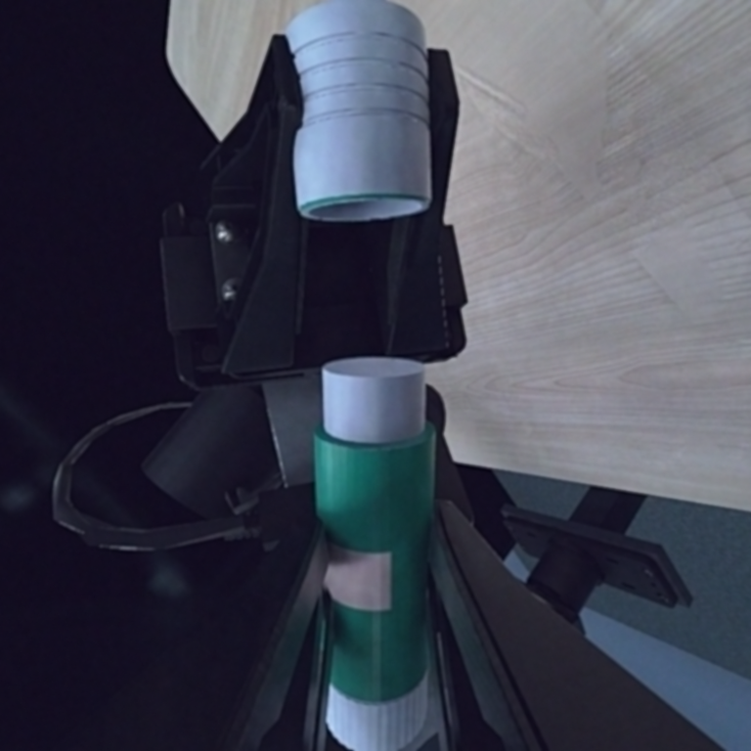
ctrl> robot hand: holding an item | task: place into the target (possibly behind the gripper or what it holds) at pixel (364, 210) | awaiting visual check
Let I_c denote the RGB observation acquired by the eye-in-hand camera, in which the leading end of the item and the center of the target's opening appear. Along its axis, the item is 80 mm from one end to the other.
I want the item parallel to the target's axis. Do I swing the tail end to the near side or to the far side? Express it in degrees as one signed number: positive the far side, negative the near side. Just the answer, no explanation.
-1
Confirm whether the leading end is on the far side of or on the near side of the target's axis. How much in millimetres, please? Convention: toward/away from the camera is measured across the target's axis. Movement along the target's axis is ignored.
Near side, 3.4 mm
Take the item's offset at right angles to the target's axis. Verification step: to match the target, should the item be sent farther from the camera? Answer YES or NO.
YES
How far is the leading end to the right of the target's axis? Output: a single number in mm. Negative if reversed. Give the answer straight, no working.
0.1
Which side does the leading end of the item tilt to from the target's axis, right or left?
Right
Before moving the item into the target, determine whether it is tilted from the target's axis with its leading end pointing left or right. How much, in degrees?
Right, 3°
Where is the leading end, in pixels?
[374, 366]
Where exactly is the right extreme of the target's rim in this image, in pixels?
[421, 207]
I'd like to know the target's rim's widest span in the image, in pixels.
113 px
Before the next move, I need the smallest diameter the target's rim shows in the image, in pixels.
18 px
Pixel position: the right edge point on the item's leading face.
[425, 366]
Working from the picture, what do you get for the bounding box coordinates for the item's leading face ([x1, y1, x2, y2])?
[323, 357, 425, 377]
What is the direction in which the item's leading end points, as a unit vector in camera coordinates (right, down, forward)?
[0.00, -0.98, -0.21]
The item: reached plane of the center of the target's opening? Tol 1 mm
No
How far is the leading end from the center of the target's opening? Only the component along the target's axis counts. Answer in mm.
29.3 mm
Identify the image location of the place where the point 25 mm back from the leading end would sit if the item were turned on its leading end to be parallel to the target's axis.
[381, 486]
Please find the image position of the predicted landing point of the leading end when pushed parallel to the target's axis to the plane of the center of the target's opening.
[365, 207]
